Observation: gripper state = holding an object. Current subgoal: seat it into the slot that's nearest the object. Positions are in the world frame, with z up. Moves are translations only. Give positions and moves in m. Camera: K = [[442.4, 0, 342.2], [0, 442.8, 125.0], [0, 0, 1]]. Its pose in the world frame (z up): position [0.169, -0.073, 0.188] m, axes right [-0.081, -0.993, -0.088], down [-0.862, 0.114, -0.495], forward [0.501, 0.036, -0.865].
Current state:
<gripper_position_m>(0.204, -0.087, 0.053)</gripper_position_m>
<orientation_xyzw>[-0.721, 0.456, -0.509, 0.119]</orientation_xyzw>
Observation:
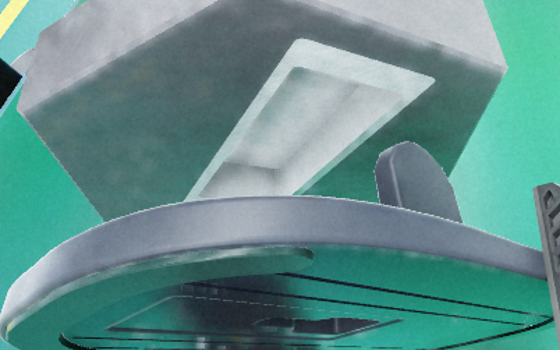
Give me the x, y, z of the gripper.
(0.204, -0.087, 0.053)
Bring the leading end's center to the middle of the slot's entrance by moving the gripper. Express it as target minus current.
(0.014, 0.007, -0.002)
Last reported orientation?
[-0.721, 0.456, -0.509, 0.119]
